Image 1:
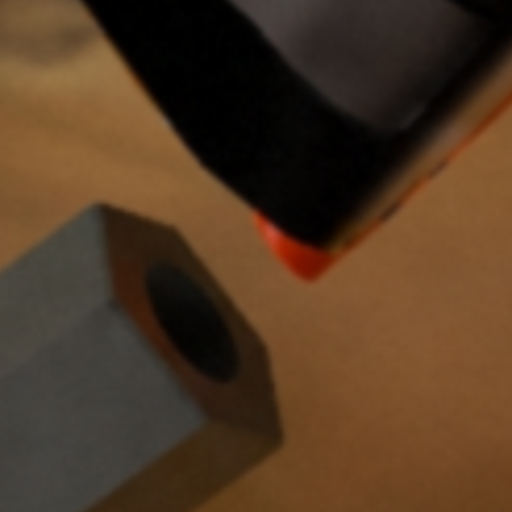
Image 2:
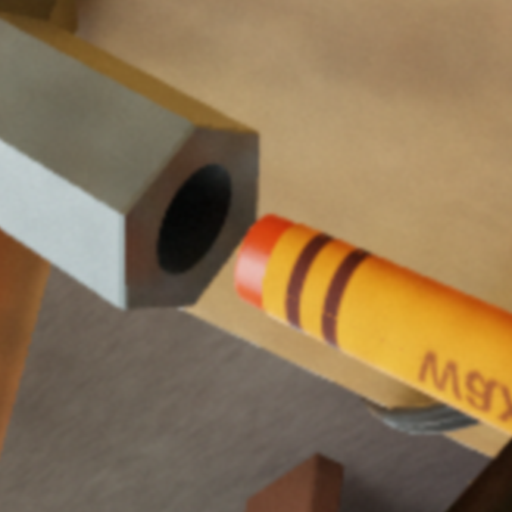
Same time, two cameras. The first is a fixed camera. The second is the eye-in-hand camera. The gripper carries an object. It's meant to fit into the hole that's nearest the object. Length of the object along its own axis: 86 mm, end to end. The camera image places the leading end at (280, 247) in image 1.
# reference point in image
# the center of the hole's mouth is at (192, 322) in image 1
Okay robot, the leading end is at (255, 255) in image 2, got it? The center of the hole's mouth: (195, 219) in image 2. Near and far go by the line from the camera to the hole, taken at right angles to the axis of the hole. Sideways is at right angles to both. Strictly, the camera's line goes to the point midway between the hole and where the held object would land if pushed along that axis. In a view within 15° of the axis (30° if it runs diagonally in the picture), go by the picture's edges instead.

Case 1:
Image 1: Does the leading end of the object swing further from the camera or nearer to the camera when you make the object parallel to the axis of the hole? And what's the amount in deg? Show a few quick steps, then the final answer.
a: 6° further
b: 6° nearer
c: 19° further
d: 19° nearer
If it were straight, the object would be seen about 71° from end-on
It's seen about 77° from end-on
Its back end leans 77 - 71 = 6° further from the camera, so its leading end points nearer to the camera
Final answer: a

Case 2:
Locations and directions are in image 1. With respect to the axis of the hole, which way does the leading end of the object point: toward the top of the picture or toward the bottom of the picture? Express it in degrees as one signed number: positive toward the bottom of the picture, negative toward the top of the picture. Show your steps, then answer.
Leading end at (280, 247)
10 mm back along its center line: (380, 154)
If it were straight, that would be at (387, 169)
The difference has a component of 15.8 px toward the top of the picture
At about 14.07 px/mm, that's 15.8 / 14.07 = 1.1 mm
Its back end leans asin(1.1 / 10) = 6° that way, so its leading end points toward the bottom of the picture
Final answer: 6

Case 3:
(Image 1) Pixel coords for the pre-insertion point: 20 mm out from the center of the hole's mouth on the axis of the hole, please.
(406, 166)

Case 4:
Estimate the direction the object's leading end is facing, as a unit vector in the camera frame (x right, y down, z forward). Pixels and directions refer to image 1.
[-0.71, 0.66, 0.23]

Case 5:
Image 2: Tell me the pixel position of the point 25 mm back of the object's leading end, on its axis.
(460, 349)

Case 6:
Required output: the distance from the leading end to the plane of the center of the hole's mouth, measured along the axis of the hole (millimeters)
8.7 mm

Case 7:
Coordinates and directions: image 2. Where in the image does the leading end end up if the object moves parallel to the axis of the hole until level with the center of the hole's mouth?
(192, 217)

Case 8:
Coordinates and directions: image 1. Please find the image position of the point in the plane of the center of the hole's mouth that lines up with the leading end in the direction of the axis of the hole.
(187, 314)
